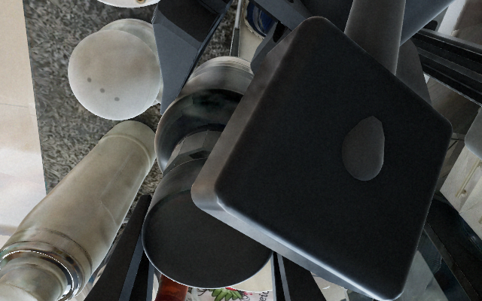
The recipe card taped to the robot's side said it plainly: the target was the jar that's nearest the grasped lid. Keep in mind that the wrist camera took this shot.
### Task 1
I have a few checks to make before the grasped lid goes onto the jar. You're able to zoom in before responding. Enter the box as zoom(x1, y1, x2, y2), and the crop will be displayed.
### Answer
zoom(90, 90, 290, 290)
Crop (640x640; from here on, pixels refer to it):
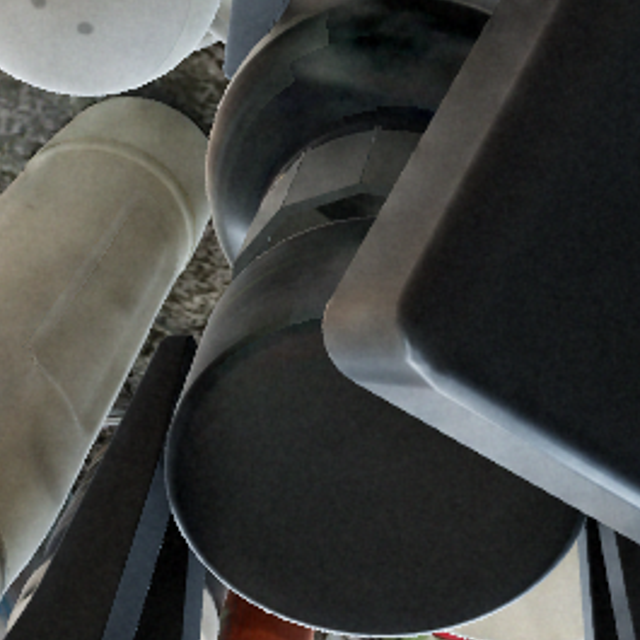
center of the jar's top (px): (383, 323)
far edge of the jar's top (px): (362, 442)
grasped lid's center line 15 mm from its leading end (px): (385, 459)
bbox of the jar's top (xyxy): [226, 187, 537, 443]
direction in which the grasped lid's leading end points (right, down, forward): [-0.03, -0.46, 0.89]
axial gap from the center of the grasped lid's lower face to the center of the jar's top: 0.0087 m
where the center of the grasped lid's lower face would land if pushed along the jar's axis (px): (398, 335)
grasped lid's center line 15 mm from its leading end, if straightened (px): (378, 460)
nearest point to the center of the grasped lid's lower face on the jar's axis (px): (375, 364)

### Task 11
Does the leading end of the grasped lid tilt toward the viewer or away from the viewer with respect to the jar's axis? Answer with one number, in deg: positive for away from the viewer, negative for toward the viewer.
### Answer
+1

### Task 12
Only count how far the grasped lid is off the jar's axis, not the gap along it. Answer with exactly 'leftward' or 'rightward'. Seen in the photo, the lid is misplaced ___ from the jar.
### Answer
rightward

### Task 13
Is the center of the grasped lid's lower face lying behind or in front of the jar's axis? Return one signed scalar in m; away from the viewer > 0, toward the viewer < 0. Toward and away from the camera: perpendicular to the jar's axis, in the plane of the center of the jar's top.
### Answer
+0.0015

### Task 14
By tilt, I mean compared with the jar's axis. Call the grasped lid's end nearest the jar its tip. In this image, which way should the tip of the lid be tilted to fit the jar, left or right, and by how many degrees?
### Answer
Right, 3 degrees

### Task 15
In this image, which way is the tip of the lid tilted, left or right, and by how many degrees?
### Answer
Left, 3 degrees
